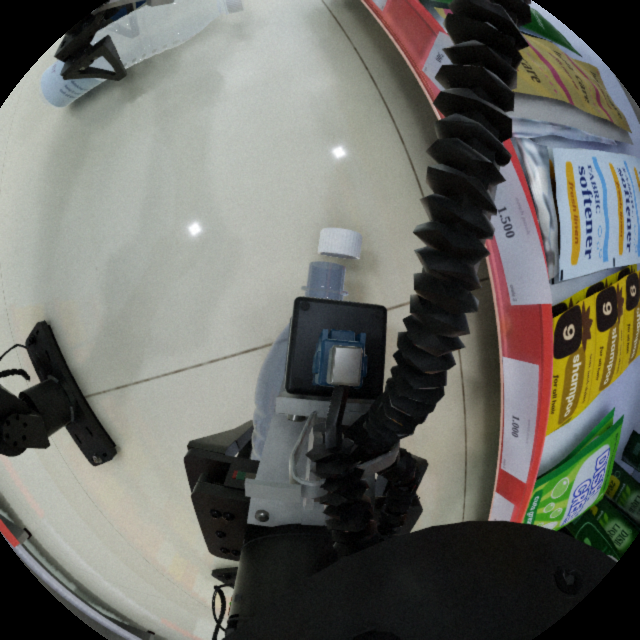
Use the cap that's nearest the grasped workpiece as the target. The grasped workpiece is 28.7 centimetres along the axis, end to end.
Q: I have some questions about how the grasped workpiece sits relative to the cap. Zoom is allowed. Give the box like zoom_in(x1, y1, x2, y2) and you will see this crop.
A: zoom_in(280, 180, 400, 300)
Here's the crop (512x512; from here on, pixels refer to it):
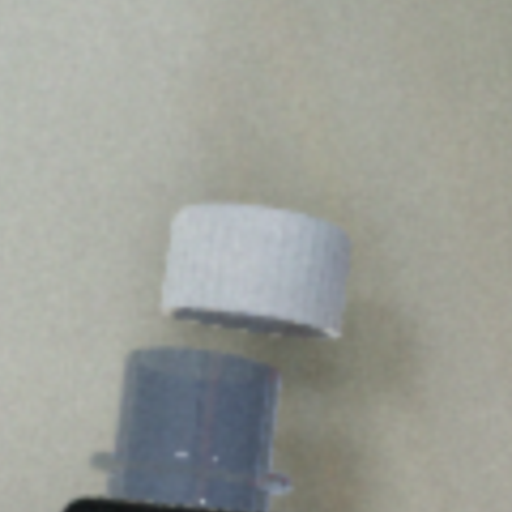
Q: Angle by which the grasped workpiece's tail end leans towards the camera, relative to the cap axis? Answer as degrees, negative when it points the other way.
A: 9
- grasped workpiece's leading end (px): (202, 366)
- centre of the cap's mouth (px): (250, 323)
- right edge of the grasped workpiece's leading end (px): (280, 376)
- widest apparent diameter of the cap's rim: 165 px
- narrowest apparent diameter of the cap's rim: 17 px
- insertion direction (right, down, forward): [0.14, -0.98, -0.15]
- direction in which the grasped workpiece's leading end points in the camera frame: [0.12, -0.99, 0.00]
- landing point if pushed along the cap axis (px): (210, 313)
